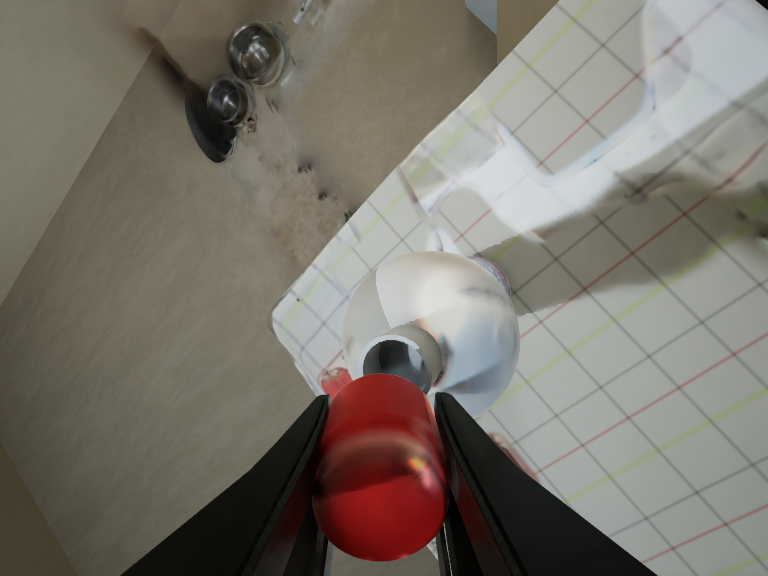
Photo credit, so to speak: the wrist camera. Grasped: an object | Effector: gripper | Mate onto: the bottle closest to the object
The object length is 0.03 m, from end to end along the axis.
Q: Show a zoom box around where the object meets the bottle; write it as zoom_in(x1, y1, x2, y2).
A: zoom_in(240, 276, 540, 576)
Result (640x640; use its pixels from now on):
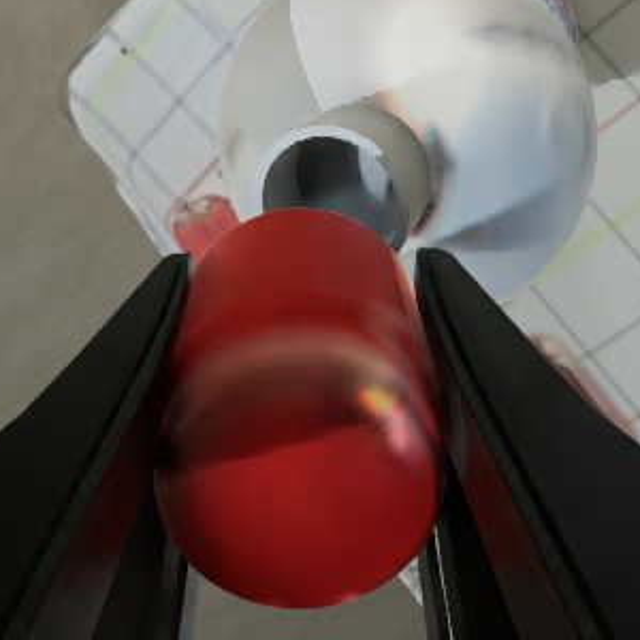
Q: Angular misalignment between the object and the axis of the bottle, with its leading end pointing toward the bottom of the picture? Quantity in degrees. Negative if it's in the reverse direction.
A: -4
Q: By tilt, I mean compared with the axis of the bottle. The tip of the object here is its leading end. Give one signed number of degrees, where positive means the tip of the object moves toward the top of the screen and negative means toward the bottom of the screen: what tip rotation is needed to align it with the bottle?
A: -4
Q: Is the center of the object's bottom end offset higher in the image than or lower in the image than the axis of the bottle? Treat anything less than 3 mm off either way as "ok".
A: Lower
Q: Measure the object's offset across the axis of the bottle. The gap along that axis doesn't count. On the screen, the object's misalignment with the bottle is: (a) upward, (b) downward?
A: (b) downward
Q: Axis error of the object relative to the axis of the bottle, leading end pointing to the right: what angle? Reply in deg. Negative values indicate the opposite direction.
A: -20
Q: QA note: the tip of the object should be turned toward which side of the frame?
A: Right
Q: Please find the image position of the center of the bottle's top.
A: x=328, y=205
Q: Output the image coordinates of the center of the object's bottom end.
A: x=301, y=311
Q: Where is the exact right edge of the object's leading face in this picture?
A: x=415, y=308
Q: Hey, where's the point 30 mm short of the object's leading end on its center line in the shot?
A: x=301, y=497
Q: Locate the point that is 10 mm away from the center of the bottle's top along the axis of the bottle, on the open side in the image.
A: x=303, y=230
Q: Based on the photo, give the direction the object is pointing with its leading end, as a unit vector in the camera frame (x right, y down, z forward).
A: [-0.01, -0.16, 0.99]
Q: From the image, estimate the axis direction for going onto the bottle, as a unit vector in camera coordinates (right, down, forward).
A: [0.33, -0.09, 0.94]
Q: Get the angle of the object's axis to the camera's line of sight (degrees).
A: 29°
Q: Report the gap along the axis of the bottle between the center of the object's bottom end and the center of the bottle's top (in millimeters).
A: 11.7 mm
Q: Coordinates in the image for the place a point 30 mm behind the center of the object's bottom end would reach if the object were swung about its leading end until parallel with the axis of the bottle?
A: x=184, y=462
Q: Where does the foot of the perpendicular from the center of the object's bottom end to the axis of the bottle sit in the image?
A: x=298, y=234
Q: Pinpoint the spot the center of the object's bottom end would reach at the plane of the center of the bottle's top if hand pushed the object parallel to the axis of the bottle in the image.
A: x=330, y=274
